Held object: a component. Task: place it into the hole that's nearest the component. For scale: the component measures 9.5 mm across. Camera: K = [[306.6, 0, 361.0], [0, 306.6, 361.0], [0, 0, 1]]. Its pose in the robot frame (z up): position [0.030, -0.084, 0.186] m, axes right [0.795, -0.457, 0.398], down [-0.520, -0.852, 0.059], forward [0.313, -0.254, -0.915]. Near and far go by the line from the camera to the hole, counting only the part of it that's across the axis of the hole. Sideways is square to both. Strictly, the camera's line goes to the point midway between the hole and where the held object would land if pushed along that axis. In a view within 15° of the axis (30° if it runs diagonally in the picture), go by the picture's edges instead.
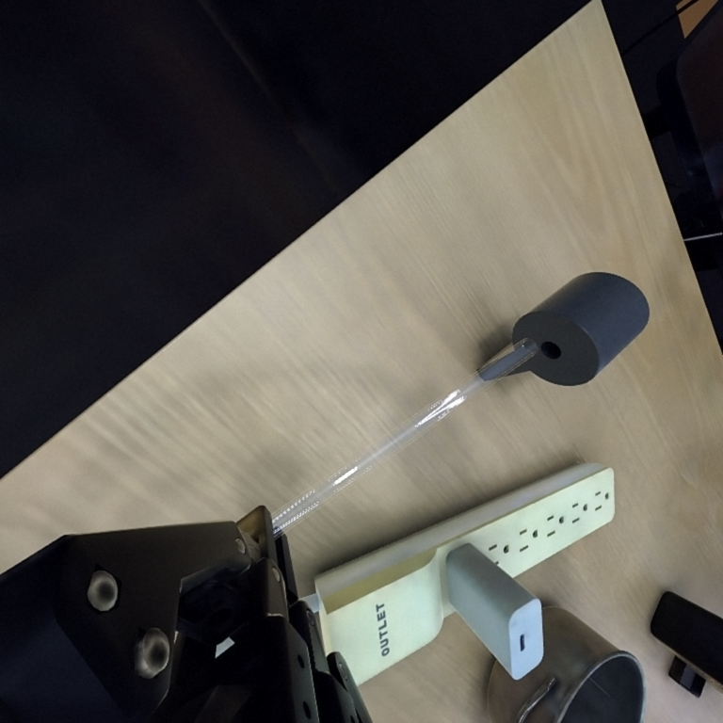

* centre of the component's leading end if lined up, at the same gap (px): [538, 360]
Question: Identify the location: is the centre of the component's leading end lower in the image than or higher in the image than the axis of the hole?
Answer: higher
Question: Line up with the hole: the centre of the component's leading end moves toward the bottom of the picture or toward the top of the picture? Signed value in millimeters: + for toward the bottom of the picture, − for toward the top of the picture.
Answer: 8.2
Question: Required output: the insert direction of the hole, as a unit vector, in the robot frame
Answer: [1.00, 0.00, 0.00]
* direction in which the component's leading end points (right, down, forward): [0.83, -0.52, 0.20]
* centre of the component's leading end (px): [530, 345]
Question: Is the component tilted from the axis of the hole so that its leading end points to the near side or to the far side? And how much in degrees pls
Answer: near side, 6°
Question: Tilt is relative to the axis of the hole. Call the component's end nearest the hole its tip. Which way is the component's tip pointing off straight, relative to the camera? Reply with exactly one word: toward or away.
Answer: toward
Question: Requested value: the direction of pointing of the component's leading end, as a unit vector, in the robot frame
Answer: [0.99, 0.01, 0.12]
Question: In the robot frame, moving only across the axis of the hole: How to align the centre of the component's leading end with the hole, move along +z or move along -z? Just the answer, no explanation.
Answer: +z
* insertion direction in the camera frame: [0.79, -0.52, 0.31]
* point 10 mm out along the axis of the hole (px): [539, 360]
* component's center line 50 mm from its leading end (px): [455, 398]
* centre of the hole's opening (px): [550, 350]
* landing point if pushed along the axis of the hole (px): [542, 336]
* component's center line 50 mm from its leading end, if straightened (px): [463, 399]
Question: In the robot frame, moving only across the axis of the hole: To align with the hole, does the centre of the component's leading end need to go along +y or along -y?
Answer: -y
